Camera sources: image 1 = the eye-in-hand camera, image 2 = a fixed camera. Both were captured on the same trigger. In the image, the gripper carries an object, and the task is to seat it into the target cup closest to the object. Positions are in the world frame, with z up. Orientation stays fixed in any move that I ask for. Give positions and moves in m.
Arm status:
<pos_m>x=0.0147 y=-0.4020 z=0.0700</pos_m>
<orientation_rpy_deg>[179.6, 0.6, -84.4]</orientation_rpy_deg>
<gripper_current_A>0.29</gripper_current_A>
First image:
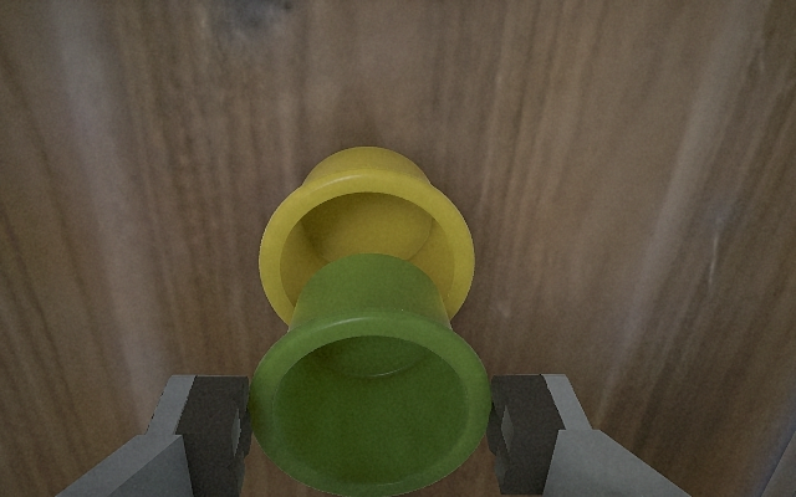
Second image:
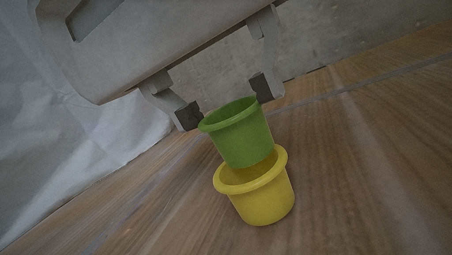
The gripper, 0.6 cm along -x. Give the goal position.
x=0.0087 y=-0.4020 z=0.0700
